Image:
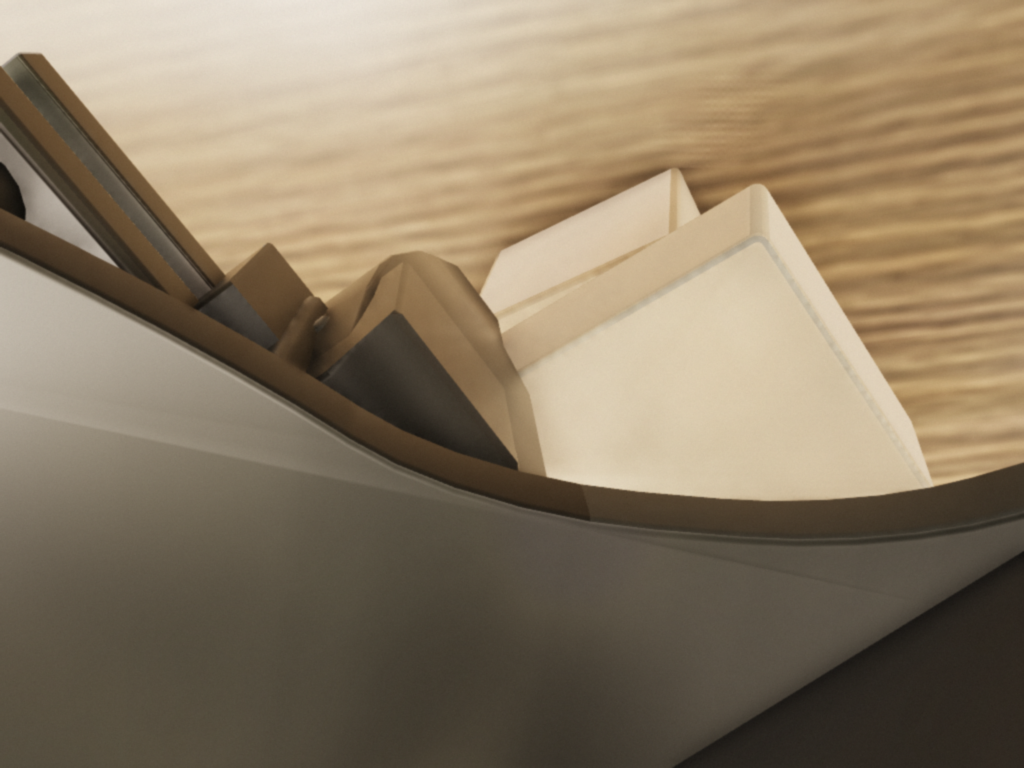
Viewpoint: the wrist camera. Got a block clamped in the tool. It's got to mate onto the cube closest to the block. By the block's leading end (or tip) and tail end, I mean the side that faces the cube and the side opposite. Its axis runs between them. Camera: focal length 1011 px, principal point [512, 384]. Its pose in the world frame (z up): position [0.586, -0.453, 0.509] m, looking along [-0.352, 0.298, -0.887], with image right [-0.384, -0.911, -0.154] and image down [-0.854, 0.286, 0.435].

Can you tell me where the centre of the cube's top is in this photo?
[615, 381]
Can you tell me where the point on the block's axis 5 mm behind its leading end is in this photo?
[560, 475]
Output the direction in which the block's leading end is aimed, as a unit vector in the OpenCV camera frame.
[0.19, -0.46, 0.87]
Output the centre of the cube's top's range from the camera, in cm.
13.0 cm
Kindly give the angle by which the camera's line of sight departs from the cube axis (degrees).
26°
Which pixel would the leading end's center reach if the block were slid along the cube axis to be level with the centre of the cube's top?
[590, 345]
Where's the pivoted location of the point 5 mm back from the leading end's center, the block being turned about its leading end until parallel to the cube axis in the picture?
[562, 474]
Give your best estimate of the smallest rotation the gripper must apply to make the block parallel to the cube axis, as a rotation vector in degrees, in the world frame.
[3, 1, 0]
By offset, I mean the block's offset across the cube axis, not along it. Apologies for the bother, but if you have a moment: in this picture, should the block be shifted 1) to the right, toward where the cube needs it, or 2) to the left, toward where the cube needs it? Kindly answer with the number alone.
1
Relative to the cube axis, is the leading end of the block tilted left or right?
Right
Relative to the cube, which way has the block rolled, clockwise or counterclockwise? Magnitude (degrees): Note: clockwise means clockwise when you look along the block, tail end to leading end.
Counterclockwise, 7°
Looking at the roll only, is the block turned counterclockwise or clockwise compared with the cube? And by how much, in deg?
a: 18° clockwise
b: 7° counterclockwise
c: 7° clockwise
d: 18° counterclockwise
b
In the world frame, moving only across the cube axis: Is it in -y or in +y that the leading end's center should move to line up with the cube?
-y
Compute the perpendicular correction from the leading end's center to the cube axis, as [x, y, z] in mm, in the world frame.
[-5.6, -1.3, 0.0]
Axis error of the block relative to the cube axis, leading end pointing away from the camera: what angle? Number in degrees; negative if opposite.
-2
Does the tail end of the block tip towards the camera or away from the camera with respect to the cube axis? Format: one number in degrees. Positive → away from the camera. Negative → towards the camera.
+2
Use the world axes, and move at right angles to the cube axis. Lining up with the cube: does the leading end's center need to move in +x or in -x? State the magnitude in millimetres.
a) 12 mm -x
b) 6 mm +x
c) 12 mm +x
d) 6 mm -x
d
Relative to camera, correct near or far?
Far
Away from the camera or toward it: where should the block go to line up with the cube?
Away from it
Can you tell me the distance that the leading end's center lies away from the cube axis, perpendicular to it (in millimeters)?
6 mm
